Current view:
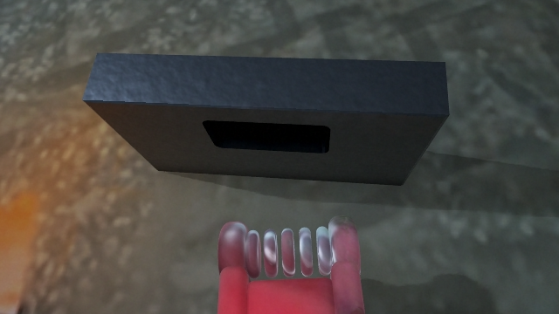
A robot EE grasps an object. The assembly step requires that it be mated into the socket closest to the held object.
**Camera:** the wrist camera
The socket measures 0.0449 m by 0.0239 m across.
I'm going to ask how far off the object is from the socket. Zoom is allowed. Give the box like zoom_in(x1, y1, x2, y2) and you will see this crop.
zoom_in(200, 14, 500, 314)
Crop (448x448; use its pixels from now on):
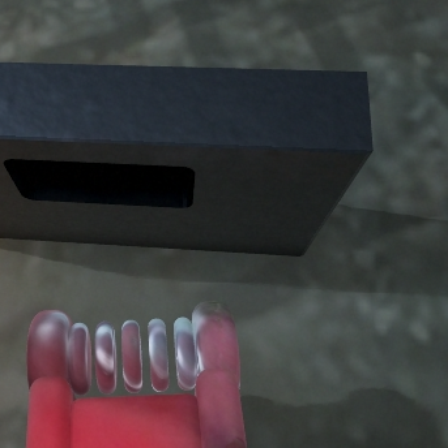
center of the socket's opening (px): (101, 185)
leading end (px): (131, 310)
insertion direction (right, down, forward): [0.09, -0.92, 0.37]
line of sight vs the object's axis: 65°
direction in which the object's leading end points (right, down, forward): [-0.02, -0.83, 0.56]

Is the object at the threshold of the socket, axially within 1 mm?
no
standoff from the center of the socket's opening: 31.0 mm
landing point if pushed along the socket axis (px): (142, 183)

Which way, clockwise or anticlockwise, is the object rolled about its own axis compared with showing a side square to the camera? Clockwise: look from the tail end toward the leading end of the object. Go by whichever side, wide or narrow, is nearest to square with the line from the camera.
anticlockwise

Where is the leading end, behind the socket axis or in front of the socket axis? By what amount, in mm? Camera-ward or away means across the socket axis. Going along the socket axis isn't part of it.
3.3 mm in front

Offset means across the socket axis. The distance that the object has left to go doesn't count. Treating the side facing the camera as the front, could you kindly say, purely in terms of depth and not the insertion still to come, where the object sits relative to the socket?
In front of it

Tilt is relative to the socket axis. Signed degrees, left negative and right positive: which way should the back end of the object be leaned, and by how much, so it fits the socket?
-6°

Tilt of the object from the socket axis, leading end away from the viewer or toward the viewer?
away

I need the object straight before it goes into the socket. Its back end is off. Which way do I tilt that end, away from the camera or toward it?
Away from the camera.
